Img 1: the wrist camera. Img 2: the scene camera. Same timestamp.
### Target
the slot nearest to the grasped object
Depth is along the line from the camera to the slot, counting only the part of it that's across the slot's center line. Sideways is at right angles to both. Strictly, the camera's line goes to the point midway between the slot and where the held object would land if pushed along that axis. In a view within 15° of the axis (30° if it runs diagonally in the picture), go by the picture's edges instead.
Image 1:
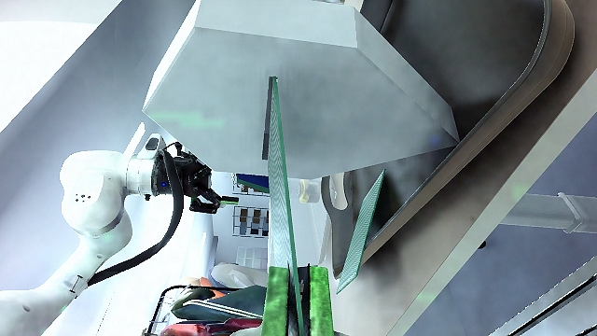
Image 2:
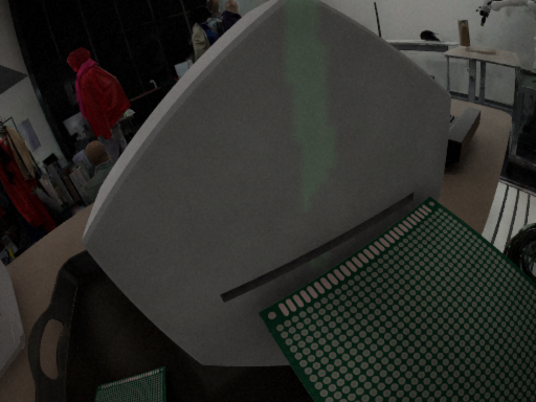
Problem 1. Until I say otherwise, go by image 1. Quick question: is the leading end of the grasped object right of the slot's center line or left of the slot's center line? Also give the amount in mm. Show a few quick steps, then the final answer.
Leading end at (271, 127), slot at (268, 125)
Gap along the axis ≈ 6.7 mm
Pushed straight in, it lands at (271, 118)
Its miss has a component of 2.9 px right
Scale that way ≈ 1.63 px/mm
Offset = 2.9 / 1.63 = 1.8 mm
Answer: right, 1.8 mm

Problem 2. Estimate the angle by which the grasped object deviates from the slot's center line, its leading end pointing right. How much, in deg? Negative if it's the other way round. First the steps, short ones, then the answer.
Leading end at (271, 127)
50 mm back along its center line: (277, 201)
If it were straight, that would be at (265, 203)
The difference has a component of 12.4 px right
At about 1.92 px/mm, that's 12.4 / 1.92 = 6.5 mm
Its rear end leans asin(6.5 / 50) = 7° that way, so its leading end points left
Answer: -7

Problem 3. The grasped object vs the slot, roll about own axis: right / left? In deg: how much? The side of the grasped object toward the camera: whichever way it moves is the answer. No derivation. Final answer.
left, 1°

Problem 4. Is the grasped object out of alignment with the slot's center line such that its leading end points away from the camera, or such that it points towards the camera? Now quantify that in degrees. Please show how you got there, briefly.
Leading end at (271, 127)
50 mm back along its center line: (277, 201)
If it were straight, that would be at (265, 203)
The difference has a component of 2.1 px towards the camera
At about 0.82 px/mm, that's 2.1 / 0.82 = 2.6 mm
Its rear end leans asin(2.6 / 50) = 3° that way, so its leading end points away from the camera
Answer: away, 3°

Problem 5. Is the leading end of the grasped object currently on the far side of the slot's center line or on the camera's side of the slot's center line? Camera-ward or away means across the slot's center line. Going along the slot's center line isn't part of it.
camera's side

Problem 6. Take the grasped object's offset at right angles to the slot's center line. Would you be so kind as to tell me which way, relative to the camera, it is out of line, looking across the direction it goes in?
Toward the camera

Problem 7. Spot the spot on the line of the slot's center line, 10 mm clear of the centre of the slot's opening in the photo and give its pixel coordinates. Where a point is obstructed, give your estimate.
(267, 138)

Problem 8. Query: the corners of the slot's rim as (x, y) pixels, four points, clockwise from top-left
(269, 76), (277, 77), (267, 160), (261, 159)

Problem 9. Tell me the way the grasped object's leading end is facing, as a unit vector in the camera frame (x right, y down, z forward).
[-0.11, -0.83, 0.54]

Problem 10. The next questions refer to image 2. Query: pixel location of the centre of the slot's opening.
(333, 243)

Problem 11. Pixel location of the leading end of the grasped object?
(361, 248)

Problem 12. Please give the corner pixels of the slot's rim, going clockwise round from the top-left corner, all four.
(219, 295), (413, 191), (412, 200), (224, 302)

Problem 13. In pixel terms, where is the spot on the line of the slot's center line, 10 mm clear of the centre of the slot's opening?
(351, 261)

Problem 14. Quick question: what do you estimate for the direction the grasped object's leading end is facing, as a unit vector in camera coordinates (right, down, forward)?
[-0.47, -0.54, 0.70]

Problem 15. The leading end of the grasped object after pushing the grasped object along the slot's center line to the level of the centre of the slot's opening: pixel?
(349, 237)
